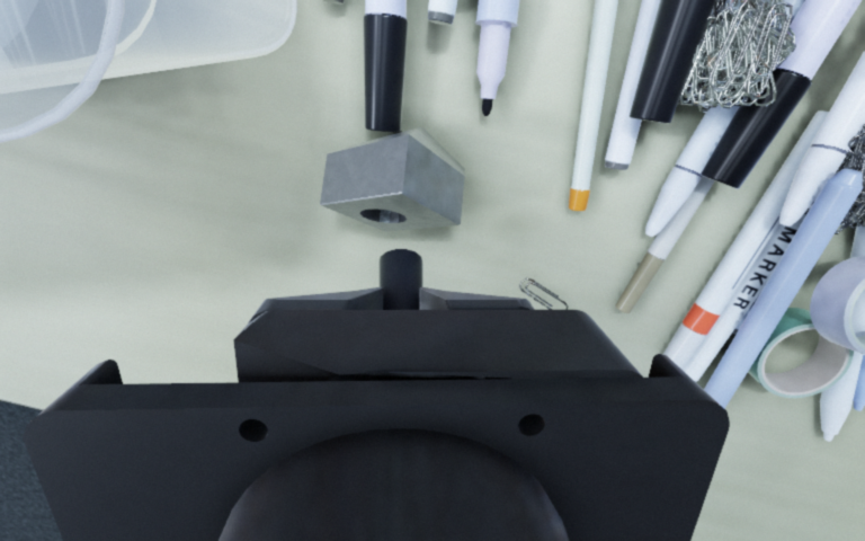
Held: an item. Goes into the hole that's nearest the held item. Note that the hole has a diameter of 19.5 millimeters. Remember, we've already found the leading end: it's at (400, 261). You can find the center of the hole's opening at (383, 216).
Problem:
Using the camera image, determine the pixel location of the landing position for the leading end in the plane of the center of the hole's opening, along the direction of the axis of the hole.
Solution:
(405, 221)
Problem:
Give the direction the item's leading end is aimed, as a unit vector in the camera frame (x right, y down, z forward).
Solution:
[-0.05, -0.84, 0.54]
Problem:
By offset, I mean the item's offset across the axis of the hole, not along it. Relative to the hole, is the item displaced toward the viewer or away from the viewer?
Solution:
Away from the viewer
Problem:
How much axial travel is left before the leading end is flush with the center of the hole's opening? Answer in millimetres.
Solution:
17.0 mm
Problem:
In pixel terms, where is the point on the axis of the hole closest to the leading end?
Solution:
(378, 256)
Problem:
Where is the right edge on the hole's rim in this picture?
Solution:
(406, 219)
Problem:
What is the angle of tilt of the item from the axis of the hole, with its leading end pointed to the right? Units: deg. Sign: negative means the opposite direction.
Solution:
-5
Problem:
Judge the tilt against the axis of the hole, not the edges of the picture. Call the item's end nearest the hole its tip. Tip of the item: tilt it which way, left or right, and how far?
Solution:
5° to the right
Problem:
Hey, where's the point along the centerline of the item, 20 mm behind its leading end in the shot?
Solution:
(401, 303)
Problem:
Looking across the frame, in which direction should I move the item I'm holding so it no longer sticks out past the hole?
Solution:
To the left.
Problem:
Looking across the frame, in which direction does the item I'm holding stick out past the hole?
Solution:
To the right.
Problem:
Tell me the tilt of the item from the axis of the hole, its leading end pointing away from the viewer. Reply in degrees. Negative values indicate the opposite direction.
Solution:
+24
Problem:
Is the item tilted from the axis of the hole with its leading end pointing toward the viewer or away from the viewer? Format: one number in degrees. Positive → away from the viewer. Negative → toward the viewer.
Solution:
+24
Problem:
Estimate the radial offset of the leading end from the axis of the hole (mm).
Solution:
10.1 mm
